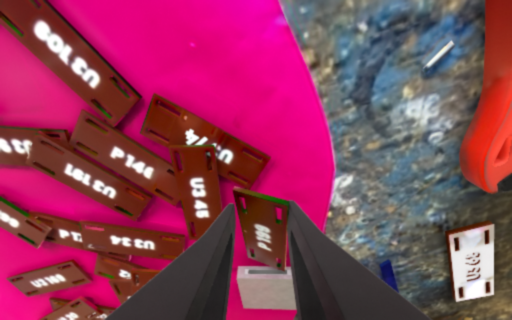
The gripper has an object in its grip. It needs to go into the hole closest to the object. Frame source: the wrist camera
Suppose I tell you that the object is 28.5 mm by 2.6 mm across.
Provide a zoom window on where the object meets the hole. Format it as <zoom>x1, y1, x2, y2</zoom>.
<zoom>220, 150, 390, 320</zoom>
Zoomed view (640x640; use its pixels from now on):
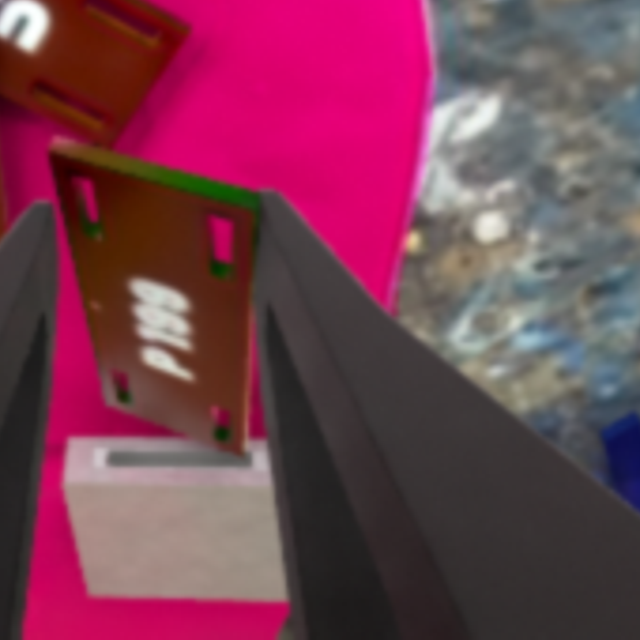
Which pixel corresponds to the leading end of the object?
(174, 424)
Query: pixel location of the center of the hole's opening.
(179, 459)
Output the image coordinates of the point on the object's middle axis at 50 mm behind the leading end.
(161, 291)
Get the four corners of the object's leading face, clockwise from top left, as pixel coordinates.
(111, 392), (247, 444), (243, 457), (105, 404)
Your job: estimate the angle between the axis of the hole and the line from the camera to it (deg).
27°
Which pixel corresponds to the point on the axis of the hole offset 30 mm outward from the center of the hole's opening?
(174, 374)
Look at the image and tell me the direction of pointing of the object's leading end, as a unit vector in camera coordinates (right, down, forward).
[0.07, 0.73, 0.68]
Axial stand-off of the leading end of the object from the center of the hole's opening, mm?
9.4 mm
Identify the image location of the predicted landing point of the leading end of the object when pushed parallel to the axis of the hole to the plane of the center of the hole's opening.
(176, 448)
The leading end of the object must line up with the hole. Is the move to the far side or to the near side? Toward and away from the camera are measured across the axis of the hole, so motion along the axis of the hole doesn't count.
near side
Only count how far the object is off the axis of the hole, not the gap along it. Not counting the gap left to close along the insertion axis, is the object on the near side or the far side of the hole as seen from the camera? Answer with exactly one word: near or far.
far
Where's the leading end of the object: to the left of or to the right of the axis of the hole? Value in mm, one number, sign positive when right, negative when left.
-0.4
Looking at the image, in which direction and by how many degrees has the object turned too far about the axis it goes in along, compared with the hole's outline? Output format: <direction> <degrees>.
clockwise 20
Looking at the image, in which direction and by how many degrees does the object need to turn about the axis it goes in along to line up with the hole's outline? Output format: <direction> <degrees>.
counterclockwise 20
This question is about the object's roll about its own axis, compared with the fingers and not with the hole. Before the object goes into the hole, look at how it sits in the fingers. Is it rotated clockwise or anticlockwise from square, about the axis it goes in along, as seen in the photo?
It's rotated clockwise from square.
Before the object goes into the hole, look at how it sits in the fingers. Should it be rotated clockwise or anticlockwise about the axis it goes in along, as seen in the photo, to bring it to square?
It should be rotated anticlockwise.
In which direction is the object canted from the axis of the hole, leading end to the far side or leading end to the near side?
far side
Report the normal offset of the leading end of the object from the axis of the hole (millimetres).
2.1 mm
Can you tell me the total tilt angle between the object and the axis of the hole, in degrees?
7°
